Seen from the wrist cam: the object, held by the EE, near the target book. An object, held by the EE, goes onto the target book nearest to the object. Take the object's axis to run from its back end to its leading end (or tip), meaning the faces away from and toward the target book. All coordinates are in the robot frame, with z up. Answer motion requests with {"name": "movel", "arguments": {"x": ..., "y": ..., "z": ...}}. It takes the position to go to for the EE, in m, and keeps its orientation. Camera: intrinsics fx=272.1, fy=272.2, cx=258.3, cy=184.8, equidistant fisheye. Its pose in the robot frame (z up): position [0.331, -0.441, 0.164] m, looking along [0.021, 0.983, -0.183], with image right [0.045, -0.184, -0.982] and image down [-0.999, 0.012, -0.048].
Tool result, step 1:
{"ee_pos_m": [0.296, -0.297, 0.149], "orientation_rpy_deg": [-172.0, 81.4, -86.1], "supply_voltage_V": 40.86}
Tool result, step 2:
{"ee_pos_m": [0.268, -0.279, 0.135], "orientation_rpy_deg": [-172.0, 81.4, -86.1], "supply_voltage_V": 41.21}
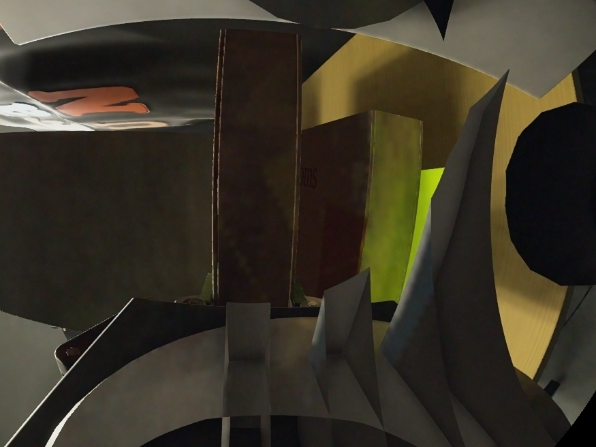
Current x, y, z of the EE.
[0.268, -0.279, 0.135]
